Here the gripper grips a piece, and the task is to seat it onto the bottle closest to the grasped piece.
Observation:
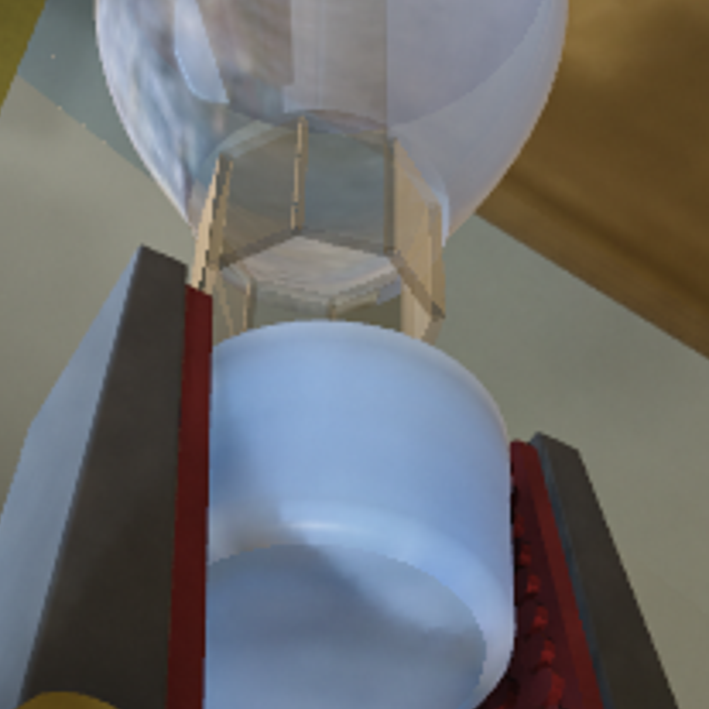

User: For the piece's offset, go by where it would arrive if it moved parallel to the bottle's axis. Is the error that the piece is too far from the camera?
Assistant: No

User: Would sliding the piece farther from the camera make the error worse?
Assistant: No

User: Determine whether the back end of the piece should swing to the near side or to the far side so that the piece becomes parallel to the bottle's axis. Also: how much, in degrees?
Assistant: 1 degree to the near side

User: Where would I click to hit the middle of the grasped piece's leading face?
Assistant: [328, 444]

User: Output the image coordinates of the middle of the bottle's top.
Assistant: [313, 328]

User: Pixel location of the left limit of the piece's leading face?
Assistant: [152, 433]

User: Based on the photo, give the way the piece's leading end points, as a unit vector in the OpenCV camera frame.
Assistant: [0.08, -0.63, 0.77]

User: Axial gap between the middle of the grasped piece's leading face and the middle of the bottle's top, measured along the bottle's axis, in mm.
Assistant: 20.8 mm

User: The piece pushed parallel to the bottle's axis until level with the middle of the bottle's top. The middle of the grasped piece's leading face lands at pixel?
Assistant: [335, 293]

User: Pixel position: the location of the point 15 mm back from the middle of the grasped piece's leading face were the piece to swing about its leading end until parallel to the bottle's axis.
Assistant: [322, 575]
